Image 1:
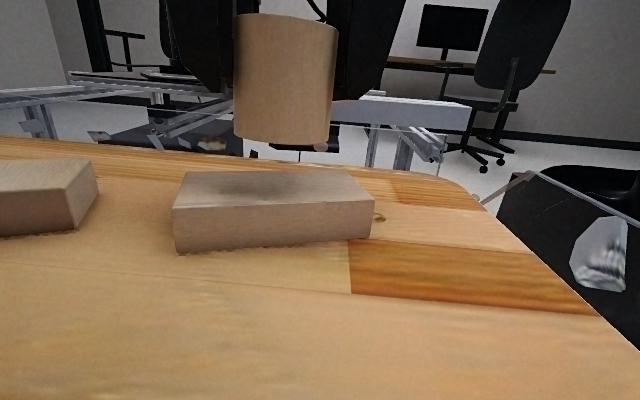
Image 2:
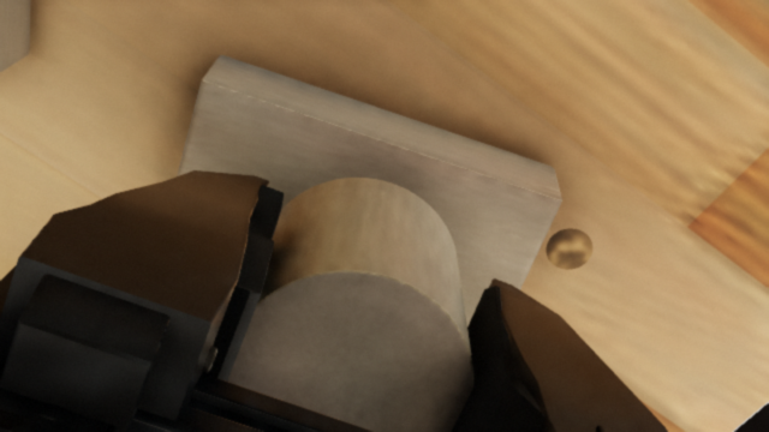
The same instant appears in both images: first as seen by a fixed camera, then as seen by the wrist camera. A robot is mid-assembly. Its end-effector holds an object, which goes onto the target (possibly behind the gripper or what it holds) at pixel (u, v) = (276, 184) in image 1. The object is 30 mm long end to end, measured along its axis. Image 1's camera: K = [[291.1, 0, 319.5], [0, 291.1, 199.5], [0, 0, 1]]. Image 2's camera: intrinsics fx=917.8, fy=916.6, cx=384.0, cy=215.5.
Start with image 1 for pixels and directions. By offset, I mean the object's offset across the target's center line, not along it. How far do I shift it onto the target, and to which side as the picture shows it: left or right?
1.5 mm to the left
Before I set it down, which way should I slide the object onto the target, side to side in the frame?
Left
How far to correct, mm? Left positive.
1.5 mm
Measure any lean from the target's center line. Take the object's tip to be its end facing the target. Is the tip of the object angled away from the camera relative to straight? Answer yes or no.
no
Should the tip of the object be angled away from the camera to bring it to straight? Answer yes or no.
yes
